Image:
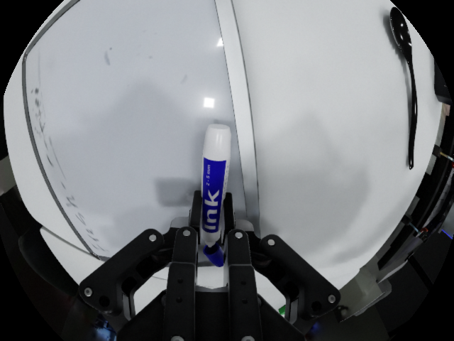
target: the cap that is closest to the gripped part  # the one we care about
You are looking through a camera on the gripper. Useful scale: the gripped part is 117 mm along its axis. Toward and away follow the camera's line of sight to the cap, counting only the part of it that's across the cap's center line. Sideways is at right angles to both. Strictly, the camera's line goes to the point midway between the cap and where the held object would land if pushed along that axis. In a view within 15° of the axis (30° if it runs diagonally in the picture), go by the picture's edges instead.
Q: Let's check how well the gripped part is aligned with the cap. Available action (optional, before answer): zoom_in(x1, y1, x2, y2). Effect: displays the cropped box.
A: zoom_in(160, 180, 260, 280)
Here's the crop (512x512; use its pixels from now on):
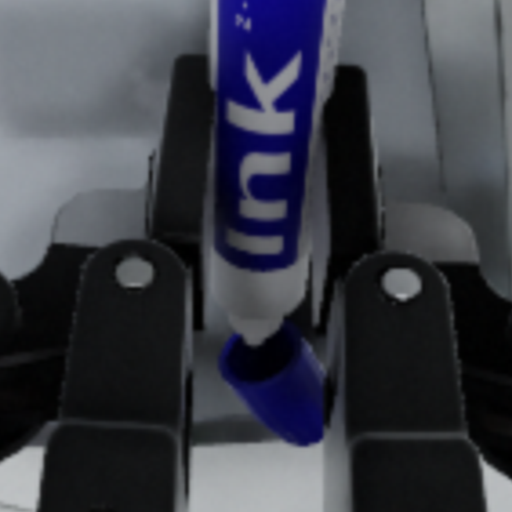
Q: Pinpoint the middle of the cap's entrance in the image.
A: (260, 353)
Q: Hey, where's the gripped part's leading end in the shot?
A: (254, 338)
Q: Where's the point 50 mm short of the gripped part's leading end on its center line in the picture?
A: (266, 158)
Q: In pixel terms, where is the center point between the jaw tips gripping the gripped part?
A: (268, 108)
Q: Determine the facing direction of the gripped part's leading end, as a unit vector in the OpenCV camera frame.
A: [-0.11, 0.87, 0.48]
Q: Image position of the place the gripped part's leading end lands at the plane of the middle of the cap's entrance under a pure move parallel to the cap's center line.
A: (262, 350)
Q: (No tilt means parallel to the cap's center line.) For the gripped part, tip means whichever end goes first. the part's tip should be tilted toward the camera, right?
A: yes
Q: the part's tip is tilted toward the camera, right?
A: no
